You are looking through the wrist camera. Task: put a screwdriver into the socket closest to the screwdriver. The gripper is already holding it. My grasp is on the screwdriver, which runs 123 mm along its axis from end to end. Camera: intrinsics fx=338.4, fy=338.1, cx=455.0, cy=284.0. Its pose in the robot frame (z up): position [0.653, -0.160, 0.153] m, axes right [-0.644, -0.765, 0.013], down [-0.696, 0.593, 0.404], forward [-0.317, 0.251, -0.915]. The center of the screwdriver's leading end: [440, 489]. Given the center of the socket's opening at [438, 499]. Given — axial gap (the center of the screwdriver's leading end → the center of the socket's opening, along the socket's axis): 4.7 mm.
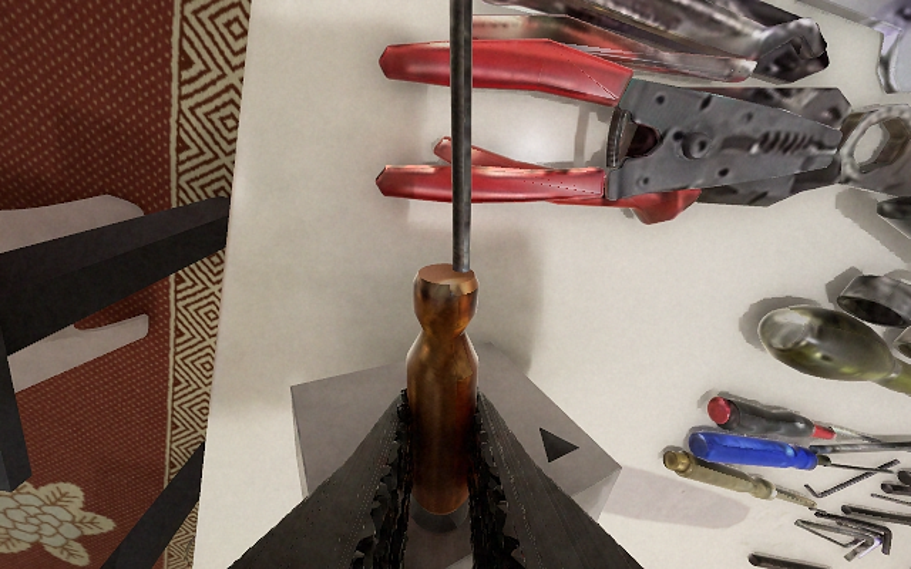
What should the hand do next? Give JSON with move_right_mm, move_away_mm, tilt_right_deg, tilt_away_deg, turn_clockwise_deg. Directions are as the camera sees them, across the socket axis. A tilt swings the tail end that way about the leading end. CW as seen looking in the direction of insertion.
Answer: {"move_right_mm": -0.2, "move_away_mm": 0.3, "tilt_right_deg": 5, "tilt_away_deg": 0, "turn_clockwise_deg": 0}
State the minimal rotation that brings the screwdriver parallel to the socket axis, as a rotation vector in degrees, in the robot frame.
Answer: [0, 0, -5]
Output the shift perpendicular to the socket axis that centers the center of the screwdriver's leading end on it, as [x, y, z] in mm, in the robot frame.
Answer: [0.1, 0.1, -0.3]
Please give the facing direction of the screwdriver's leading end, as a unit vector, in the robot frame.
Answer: [-0.74, 0.67, 0.01]
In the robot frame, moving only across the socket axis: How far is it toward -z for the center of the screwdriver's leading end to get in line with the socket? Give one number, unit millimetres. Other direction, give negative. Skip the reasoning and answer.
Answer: 0.3
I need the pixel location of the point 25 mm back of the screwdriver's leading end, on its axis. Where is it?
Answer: [441, 423]
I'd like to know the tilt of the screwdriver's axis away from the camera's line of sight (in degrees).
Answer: 35°
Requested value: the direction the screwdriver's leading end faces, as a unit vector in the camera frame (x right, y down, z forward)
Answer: [-0.03, 0.92, 0.40]
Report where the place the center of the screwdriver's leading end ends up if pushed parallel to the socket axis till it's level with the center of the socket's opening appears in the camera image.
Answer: [438, 500]
